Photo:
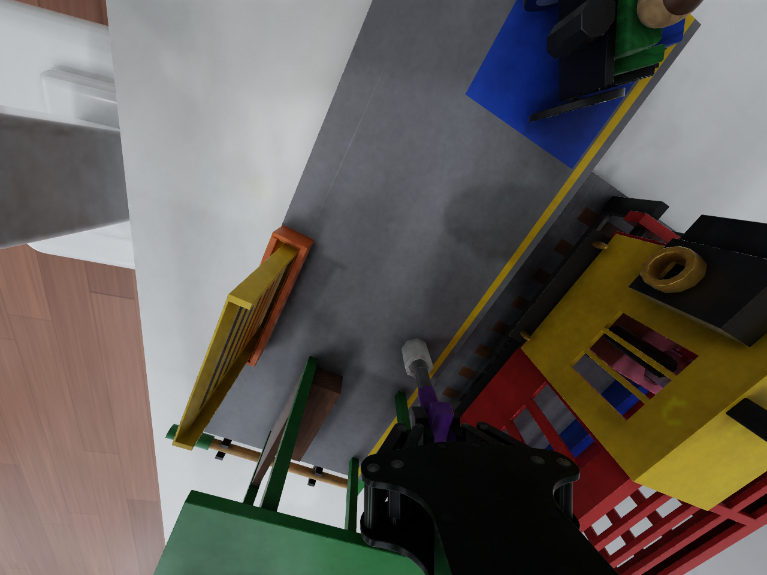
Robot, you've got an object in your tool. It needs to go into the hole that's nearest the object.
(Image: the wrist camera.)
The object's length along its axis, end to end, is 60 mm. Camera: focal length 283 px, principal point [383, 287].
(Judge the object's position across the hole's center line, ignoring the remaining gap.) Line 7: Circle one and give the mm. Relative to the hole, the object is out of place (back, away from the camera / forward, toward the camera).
Forward, toward the camera, 2.6 mm
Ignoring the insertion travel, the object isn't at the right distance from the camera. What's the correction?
Move it farther from the camera.
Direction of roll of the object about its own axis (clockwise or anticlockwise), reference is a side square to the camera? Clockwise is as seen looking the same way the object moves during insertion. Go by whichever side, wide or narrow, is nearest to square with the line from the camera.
Clockwise
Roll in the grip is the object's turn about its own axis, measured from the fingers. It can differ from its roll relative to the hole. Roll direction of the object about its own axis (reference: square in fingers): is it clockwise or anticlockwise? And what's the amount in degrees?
Hard to tell from this view: probably between 15° clockwise and 14° anticlockwise. I'd look again from closer, or from another side.
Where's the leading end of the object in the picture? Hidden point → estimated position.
[420, 369]
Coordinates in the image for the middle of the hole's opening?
[419, 367]
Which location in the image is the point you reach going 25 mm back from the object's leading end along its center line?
[426, 393]
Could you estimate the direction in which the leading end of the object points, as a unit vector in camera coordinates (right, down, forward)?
[-0.05, -0.39, 0.92]
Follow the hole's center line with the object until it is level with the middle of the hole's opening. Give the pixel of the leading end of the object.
[419, 364]
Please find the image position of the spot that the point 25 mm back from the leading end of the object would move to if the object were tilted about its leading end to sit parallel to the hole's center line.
[426, 393]
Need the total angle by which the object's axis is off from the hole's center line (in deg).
0°
